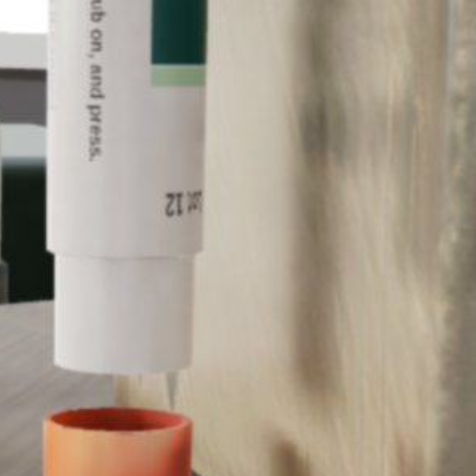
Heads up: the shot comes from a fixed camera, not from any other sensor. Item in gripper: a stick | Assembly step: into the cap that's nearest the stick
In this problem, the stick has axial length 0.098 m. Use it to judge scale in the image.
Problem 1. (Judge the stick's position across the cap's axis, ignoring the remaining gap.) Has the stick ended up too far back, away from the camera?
No
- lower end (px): (123, 362)
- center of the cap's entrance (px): (117, 419)
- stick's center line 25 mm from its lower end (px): (125, 216)
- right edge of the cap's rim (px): (186, 420)
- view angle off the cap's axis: 80°
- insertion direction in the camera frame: [-0.02, 0.99, 0.15]
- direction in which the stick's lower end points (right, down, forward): [-0.01, 0.98, 0.17]
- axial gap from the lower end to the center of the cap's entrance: 11.6 mm
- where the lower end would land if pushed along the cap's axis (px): (122, 429)
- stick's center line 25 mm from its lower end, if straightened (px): (126, 215)
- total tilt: 1°
